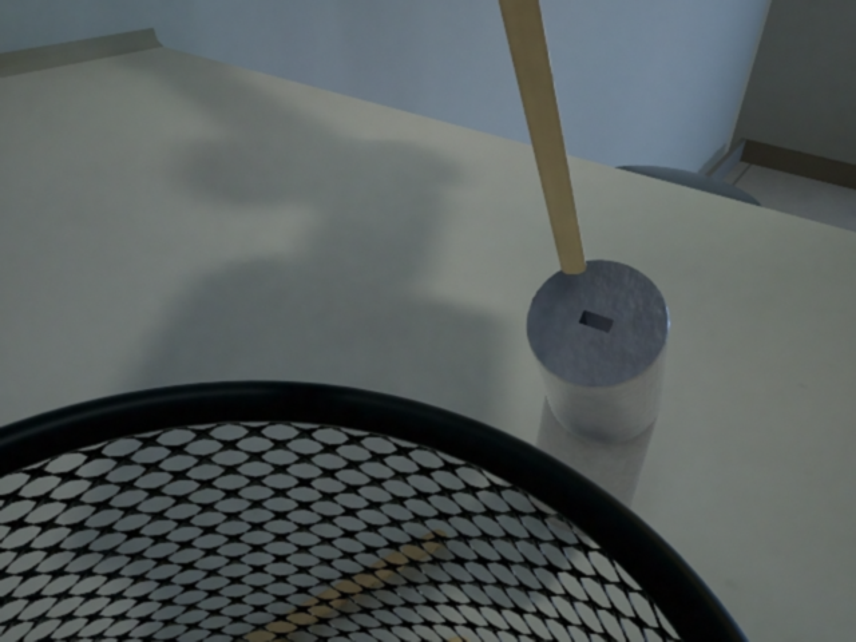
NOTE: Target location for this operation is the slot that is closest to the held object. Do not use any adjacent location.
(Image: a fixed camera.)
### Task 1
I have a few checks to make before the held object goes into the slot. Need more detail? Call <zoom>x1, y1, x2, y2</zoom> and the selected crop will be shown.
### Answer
<zoom>470, 160, 640, 330</zoom>
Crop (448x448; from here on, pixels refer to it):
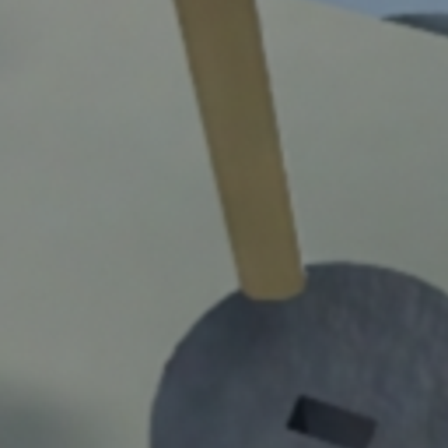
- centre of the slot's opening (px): [331, 424]
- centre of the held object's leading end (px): [275, 293]
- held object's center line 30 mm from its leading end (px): [229, 66]
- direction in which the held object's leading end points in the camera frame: [0.25, 0.42, 0.87]
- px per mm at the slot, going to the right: 12.8
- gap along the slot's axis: 13.7 mm
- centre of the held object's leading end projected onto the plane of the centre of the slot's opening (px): [287, 368]

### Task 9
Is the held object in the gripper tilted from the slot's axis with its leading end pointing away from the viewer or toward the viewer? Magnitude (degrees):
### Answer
toward, 2°

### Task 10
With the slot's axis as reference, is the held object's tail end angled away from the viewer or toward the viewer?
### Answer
away

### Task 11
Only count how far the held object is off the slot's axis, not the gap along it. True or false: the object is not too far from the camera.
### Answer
False

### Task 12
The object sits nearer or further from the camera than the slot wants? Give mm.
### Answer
Further, 5.4 mm.

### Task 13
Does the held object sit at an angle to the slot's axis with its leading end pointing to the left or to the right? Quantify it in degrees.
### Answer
right, 1°

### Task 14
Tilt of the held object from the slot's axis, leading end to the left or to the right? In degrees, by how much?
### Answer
right, 1°

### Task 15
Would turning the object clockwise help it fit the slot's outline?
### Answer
Yes.

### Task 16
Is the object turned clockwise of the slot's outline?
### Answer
No.
